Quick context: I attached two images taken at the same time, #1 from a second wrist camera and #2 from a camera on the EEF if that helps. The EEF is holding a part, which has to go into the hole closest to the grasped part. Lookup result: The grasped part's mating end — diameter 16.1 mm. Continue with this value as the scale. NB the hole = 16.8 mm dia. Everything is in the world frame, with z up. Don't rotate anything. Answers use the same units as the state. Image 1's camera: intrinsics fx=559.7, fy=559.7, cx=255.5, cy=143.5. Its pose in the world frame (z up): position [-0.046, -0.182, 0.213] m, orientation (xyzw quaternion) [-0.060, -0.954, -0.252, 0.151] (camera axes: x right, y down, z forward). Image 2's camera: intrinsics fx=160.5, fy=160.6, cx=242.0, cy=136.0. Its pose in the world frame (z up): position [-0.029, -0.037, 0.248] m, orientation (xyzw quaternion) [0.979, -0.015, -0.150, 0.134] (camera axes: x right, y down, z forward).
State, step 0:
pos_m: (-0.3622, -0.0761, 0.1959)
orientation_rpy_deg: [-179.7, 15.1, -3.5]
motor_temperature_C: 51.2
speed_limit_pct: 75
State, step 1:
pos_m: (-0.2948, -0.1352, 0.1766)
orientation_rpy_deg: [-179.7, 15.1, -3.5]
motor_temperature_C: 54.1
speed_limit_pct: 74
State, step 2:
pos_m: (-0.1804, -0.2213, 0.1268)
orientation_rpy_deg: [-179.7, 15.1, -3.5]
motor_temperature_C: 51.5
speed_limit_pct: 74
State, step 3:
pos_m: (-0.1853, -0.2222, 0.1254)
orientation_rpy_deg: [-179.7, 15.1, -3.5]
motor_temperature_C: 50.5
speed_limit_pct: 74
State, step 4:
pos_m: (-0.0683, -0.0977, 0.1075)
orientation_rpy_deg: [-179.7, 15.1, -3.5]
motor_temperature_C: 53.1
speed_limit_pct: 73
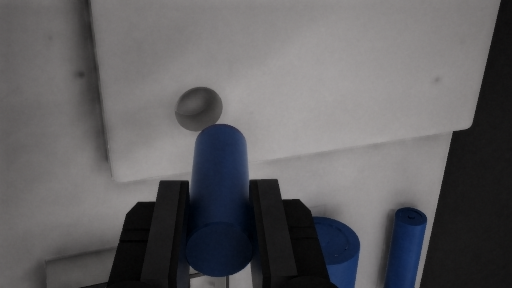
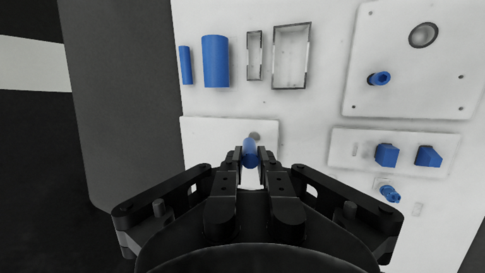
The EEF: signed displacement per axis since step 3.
(0.1170, 0.1245, -0.0179)
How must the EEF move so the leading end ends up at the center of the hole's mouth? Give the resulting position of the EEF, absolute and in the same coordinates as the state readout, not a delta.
(-0.0679, -0.0979, 0.0807)
